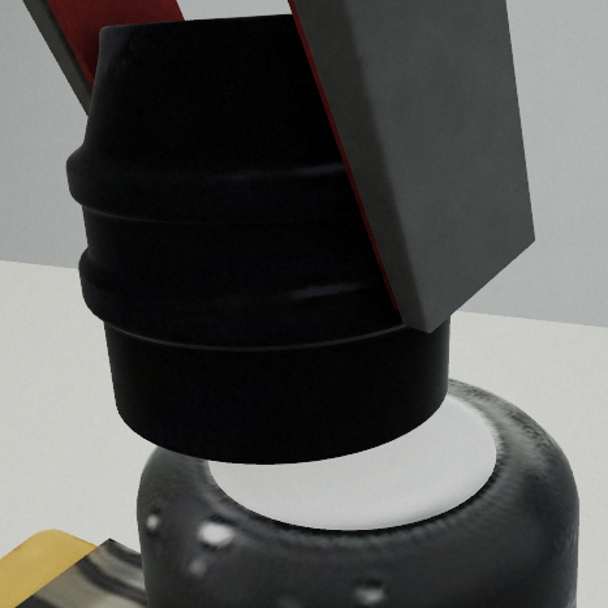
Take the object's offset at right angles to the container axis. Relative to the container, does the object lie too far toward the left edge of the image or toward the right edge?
It lies too far toward the left edge.
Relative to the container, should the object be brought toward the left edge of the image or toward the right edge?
It should be brought toward the right edge.
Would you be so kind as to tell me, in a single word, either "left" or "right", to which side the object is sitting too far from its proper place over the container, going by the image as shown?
left
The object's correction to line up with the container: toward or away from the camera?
Toward
